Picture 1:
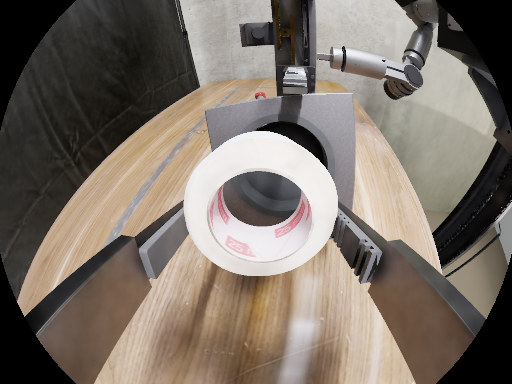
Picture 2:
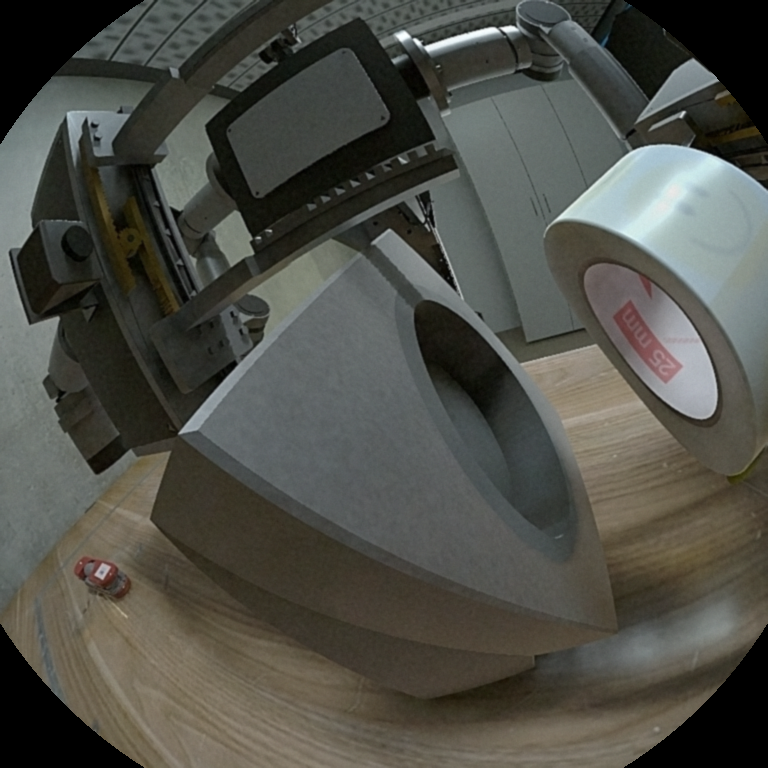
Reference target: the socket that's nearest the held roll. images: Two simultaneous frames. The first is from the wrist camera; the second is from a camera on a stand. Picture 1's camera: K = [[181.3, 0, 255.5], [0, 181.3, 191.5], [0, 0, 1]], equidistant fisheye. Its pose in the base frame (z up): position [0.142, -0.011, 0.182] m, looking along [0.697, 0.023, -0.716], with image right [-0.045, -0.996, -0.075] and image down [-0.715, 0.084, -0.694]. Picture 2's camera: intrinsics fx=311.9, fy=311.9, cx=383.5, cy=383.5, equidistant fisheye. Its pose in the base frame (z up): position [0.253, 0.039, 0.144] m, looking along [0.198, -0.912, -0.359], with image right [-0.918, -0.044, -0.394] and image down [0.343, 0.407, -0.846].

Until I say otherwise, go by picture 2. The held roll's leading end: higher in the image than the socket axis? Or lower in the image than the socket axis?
Lower
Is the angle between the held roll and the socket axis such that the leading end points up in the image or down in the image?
Down
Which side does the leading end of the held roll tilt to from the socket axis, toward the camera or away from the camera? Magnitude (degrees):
Toward, 8.1 degrees
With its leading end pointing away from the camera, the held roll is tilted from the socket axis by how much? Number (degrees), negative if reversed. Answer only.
-8.1
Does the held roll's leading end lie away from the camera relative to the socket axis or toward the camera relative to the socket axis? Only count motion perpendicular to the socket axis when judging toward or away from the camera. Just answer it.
Toward
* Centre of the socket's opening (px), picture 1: [280, 169]
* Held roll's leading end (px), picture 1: [259, 192]
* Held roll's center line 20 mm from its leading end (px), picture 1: [259, 210]
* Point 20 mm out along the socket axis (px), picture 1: [278, 178]
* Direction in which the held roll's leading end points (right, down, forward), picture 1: [0.03, -0.40, 0.92]
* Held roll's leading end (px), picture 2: [642, 358]
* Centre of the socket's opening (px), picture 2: [507, 407]
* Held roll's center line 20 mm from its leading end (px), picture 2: [694, 302]
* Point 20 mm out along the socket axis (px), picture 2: [573, 362]
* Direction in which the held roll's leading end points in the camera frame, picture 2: [-0.69, 0.63, 0.36]
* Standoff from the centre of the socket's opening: 33.9 mm
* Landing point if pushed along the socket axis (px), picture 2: [519, 440]
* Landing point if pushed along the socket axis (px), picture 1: [268, 174]
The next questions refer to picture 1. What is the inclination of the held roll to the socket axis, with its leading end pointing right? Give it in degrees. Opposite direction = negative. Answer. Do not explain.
-9.4
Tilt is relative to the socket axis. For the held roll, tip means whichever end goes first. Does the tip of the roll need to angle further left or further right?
Further right
